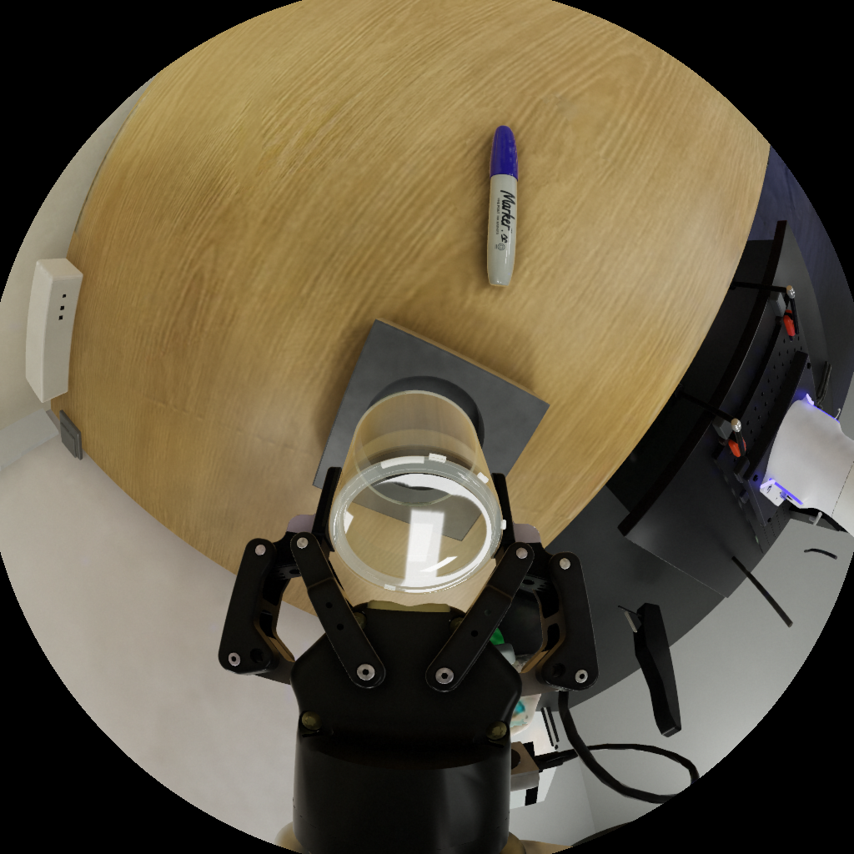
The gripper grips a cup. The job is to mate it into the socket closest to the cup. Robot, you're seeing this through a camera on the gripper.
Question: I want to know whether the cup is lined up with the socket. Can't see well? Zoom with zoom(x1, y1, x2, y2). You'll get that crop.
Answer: zoom(240, 280, 580, 620)
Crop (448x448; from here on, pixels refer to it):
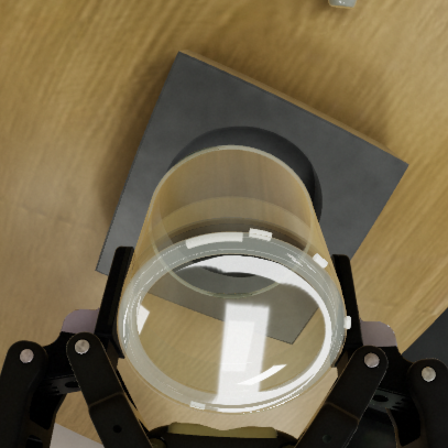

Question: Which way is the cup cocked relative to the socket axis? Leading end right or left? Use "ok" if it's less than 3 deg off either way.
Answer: ok

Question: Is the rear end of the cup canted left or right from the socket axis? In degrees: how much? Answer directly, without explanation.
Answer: 1.1 deg right

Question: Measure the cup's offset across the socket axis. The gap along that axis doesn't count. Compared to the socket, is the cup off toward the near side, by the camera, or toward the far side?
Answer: Toward the far side, 3.8 mm.

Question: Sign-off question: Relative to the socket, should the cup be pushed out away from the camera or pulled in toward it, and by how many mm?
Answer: In toward the camera, 3.8 mm

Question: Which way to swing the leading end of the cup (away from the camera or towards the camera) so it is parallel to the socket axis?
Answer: Towards

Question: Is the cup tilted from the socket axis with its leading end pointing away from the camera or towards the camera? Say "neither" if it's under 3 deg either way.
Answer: neither

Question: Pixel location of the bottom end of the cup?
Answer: (230, 226)

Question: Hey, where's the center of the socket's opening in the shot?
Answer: (240, 207)

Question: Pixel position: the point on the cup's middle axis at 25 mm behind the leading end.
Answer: (230, 250)

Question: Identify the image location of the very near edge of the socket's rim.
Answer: (242, 125)

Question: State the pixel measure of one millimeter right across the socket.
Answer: 1.9

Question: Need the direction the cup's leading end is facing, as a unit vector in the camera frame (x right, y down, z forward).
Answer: [-0.04, -0.34, 0.94]

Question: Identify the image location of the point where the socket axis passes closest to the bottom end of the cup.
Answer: (240, 219)

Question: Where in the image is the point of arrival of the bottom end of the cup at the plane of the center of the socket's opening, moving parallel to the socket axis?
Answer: (230, 213)
